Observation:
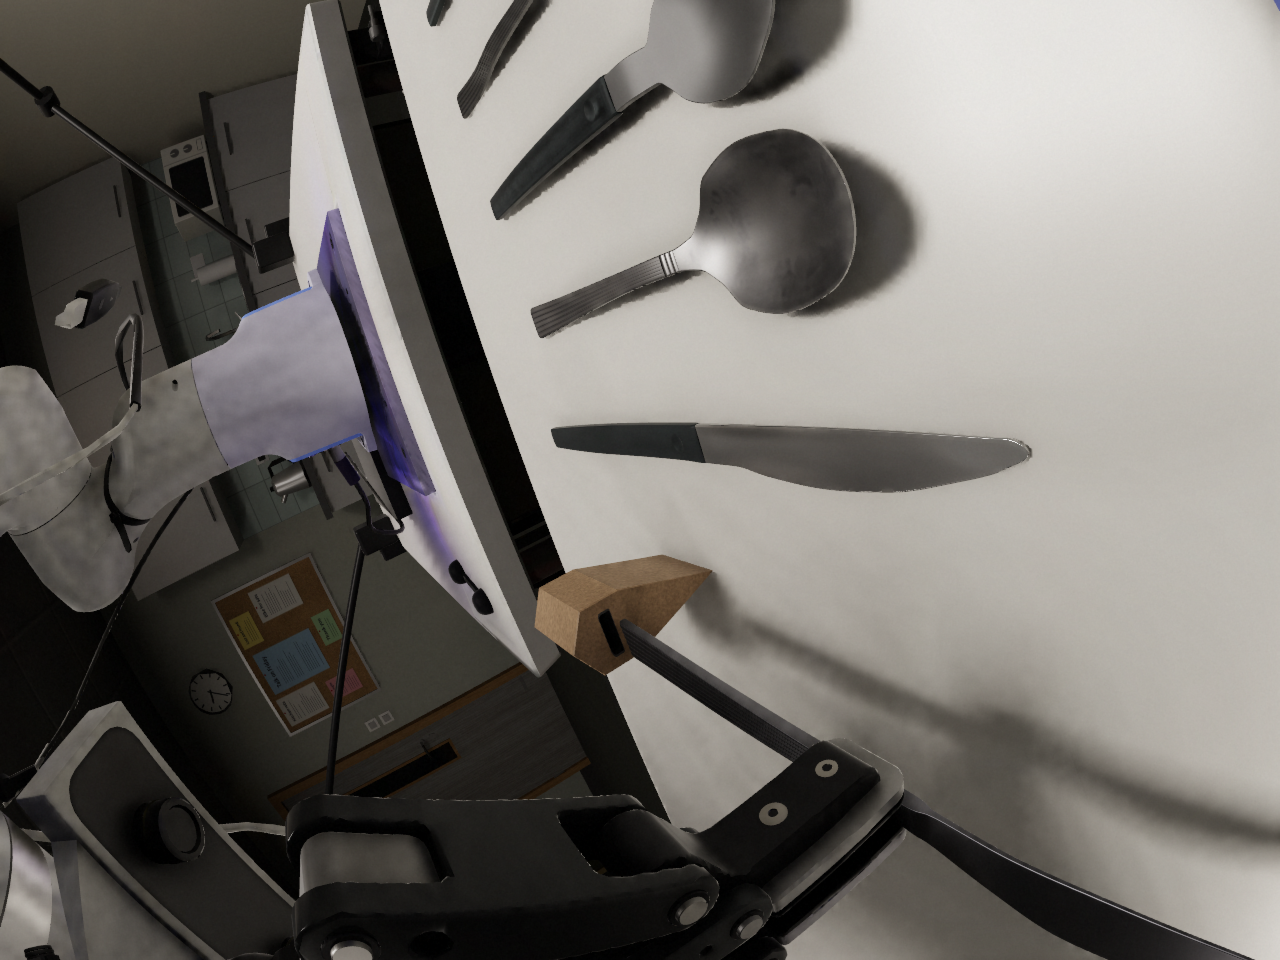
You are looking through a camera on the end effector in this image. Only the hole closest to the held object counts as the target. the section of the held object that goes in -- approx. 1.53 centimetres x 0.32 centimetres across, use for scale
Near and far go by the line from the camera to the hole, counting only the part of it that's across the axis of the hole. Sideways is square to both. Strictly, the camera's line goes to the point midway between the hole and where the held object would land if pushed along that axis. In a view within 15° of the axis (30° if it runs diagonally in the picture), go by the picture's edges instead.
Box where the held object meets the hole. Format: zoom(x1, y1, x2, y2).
zoom(550, 540, 730, 720)
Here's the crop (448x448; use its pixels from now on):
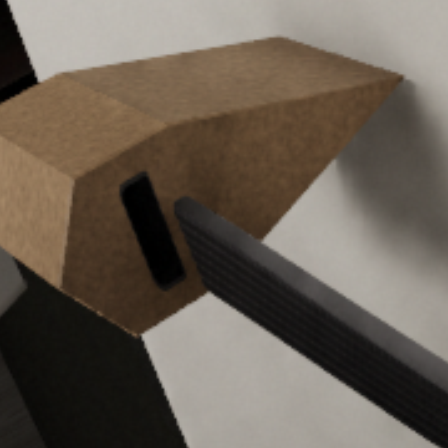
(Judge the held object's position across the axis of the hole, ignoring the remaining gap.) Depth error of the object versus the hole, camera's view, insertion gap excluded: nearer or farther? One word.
farther
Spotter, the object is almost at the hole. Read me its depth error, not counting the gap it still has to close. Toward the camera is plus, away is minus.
-4 mm
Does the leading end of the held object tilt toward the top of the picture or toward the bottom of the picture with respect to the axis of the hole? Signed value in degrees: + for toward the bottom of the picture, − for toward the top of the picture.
-3
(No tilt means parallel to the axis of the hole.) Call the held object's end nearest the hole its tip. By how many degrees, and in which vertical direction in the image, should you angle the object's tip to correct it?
3° down
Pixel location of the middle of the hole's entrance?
(152, 233)
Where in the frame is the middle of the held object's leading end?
(192, 241)
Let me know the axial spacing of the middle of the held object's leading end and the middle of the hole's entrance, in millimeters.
4
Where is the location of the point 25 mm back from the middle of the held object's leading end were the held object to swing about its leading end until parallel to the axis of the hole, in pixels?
(297, 299)
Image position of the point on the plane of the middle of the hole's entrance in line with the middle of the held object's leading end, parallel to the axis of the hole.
(177, 233)
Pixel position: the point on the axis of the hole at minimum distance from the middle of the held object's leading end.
(166, 241)
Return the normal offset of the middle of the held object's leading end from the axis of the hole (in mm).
4
